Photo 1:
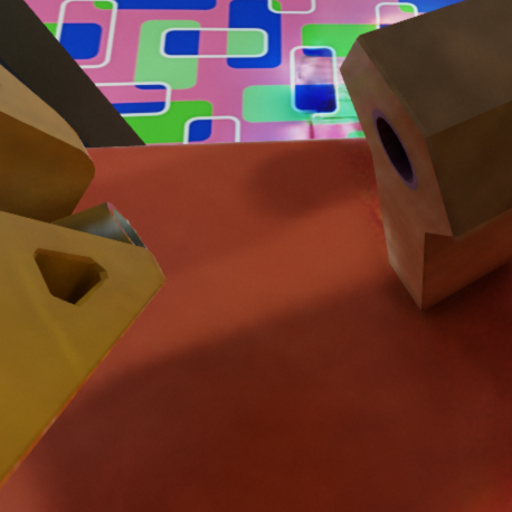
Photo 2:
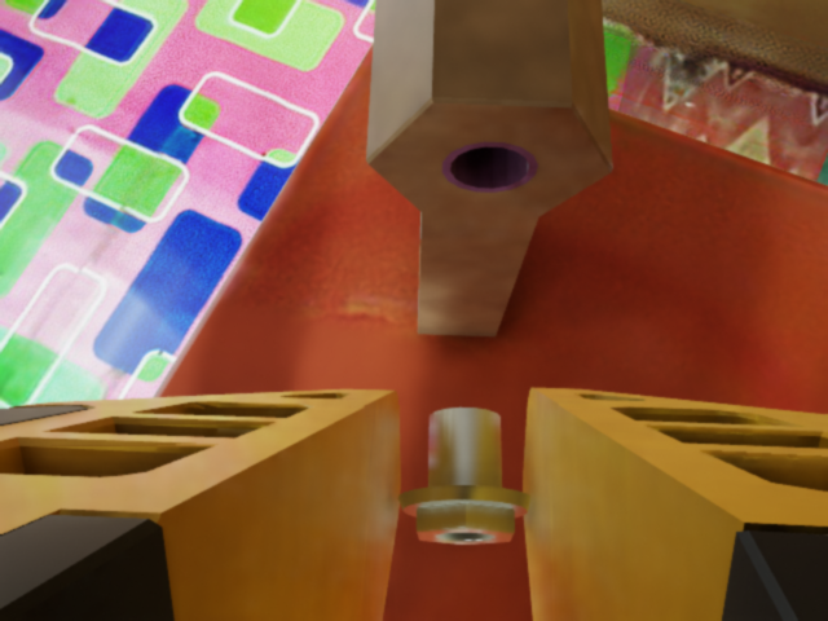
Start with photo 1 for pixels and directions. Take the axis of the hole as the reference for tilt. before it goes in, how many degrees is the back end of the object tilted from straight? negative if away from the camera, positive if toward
+2°
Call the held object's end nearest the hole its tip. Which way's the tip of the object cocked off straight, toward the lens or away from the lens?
Away
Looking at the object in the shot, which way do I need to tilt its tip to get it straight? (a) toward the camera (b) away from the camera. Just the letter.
a
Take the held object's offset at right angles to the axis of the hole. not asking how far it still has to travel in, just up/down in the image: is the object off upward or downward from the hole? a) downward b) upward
b
